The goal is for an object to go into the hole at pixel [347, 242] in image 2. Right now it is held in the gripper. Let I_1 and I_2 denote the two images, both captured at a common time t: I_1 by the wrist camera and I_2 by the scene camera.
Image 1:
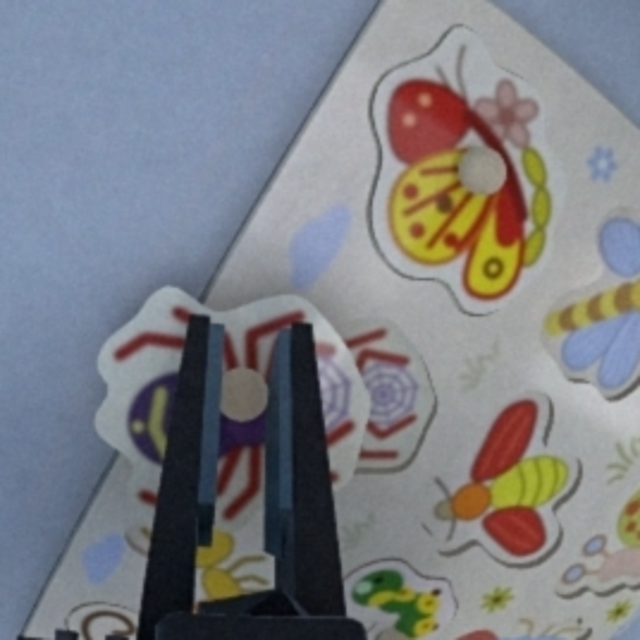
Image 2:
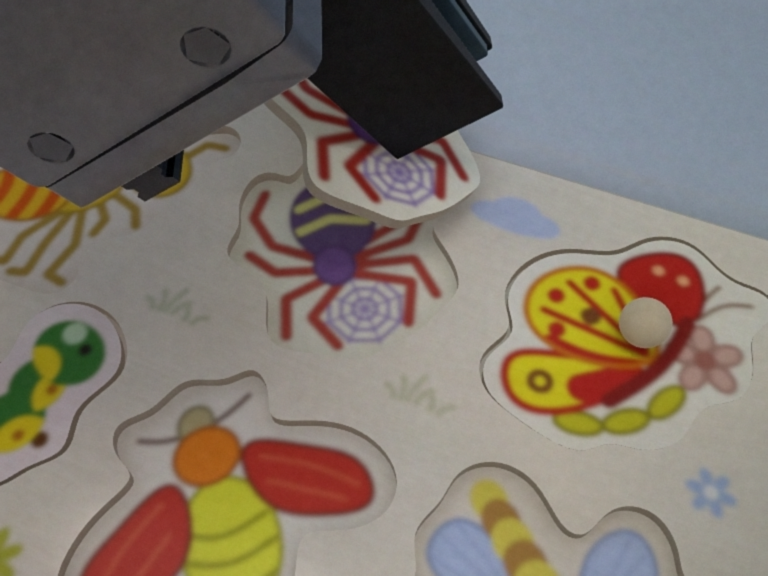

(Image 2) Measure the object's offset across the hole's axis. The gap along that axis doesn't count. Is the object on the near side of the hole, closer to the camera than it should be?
No

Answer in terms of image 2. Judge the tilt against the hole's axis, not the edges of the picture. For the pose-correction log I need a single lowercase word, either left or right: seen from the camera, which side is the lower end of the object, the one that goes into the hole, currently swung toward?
left

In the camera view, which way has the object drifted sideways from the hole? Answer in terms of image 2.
To the right

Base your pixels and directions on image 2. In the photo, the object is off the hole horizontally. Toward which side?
The right side
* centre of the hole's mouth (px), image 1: (319, 409)
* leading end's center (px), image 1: (230, 407)
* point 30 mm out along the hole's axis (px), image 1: (336, 467)
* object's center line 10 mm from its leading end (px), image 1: (231, 411)
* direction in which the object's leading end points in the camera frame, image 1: [-0.10, 0.03, 0.99]
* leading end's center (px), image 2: (374, 122)
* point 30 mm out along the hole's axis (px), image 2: (343, 167)
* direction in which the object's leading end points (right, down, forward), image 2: [-0.39, 0.51, 0.76]
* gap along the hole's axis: 18.0 mm
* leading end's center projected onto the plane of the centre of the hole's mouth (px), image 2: (374, 167)
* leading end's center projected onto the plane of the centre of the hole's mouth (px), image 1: (229, 376)

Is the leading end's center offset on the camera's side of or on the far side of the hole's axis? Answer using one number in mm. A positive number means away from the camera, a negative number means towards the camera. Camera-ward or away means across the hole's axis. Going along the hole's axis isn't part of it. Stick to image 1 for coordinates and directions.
-14.3

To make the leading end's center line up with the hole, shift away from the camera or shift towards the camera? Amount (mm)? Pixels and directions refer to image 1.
14.3 mm away
